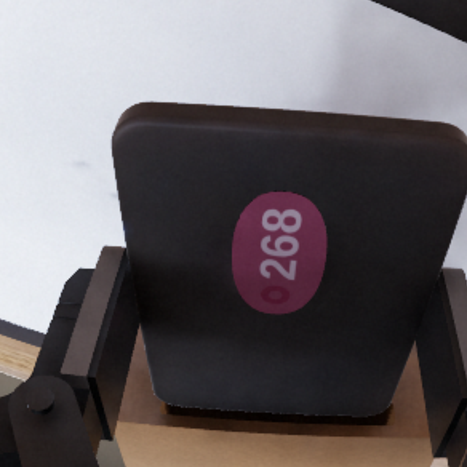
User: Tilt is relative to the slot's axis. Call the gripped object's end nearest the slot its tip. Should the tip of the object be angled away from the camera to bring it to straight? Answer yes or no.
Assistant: no
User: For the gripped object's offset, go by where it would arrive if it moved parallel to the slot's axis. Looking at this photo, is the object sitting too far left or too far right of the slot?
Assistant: It's sitting too far left.
